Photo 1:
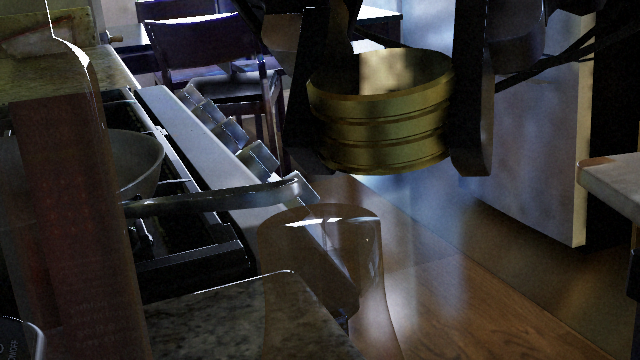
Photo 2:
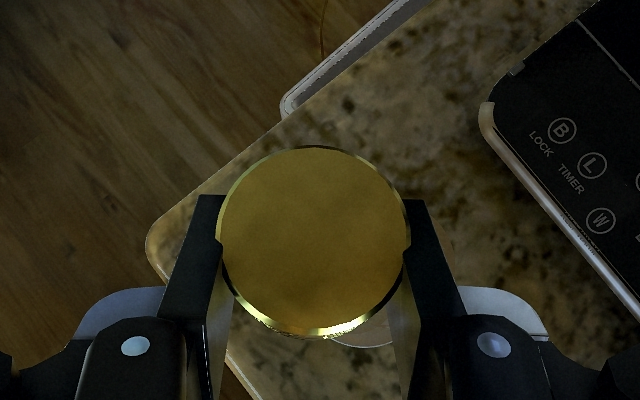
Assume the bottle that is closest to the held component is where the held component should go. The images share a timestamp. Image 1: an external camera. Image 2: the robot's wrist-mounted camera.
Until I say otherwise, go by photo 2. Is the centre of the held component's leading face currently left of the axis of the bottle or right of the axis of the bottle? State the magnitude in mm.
left, 20.0 mm
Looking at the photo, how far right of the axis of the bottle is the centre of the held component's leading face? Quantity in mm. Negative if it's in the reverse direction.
-20.0
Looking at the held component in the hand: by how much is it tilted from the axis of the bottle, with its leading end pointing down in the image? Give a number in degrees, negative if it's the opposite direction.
7
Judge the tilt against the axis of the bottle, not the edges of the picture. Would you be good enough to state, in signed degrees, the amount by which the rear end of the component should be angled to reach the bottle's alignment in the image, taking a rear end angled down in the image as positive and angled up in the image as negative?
+7°
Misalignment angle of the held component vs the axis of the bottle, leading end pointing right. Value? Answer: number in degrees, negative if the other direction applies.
-1
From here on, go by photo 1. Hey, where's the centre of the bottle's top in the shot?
x=318, y=226
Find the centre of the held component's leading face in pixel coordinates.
x=389, y=143
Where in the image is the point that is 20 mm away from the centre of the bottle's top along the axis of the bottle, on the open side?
x=311, y=153
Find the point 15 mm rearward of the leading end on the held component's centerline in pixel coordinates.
x=382, y=84
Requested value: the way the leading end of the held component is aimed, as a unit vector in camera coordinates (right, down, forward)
[0.15, 0.89, 0.44]
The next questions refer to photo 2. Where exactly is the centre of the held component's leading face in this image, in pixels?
x=312, y=255
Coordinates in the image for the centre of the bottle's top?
x=391, y=263
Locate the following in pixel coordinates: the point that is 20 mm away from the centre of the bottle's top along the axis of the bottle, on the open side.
x=405, y=256
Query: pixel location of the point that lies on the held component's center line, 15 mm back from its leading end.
x=313, y=237
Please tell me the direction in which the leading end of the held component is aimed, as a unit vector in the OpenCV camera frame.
[-0.03, 0.31, 0.95]
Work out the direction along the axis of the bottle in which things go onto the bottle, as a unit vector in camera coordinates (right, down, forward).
[-0.01, 0.19, 0.98]
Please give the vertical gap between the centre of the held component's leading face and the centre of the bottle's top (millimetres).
22.8 mm
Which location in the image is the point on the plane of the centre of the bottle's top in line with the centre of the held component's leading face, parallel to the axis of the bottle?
x=312, y=262
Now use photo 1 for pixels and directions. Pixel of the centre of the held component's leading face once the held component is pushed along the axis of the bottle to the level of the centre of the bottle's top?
x=393, y=231
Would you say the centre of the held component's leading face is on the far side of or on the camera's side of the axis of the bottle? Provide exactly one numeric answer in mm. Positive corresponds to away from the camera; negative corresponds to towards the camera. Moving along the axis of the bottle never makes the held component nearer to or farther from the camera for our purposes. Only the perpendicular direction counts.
-6.3
